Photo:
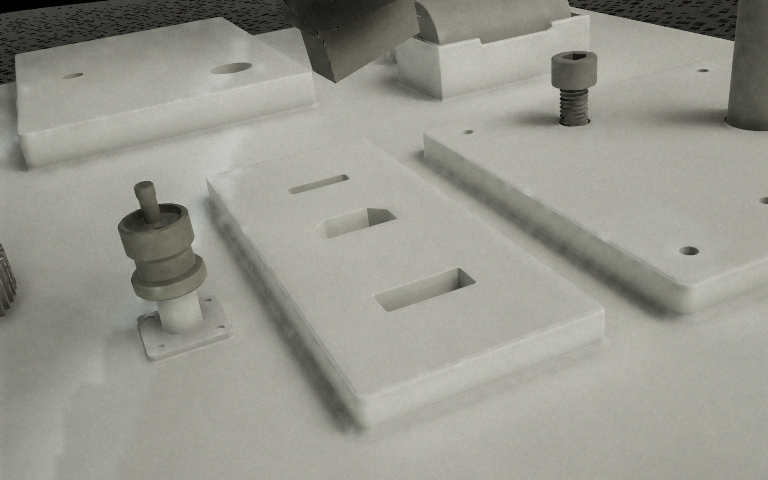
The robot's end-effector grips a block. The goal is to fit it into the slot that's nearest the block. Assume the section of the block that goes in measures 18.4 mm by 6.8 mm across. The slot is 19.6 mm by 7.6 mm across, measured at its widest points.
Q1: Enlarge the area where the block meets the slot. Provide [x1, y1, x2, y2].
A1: [170, 0, 570, 400]
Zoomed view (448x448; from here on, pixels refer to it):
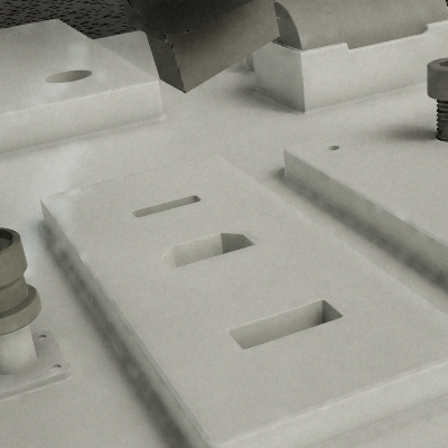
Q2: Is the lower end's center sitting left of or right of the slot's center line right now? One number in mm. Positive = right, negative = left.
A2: -6
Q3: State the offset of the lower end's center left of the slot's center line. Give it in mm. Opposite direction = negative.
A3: 6
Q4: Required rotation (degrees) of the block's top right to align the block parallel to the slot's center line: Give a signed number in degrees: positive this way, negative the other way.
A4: 6
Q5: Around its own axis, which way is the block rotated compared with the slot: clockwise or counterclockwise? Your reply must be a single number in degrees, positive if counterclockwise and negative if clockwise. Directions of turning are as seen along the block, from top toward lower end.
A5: 12
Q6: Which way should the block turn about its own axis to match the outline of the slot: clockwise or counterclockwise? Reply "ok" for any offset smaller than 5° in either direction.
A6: Clockwise
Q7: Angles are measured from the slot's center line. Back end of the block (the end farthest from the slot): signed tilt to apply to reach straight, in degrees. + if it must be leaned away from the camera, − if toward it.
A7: 16°
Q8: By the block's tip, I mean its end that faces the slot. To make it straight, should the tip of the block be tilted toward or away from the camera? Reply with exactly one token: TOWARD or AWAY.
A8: TOWARD
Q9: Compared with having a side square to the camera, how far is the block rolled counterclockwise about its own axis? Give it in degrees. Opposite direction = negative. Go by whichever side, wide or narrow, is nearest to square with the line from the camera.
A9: 31
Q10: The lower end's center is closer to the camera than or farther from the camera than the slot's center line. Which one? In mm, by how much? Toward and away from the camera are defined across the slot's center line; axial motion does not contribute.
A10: 0 mm
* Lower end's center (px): (220, 57)
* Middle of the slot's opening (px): (284, 322)
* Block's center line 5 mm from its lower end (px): (213, 27)
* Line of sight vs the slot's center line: 59°
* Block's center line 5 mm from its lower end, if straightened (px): (216, 23)
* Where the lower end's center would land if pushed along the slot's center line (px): (251, 327)
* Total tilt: 18°
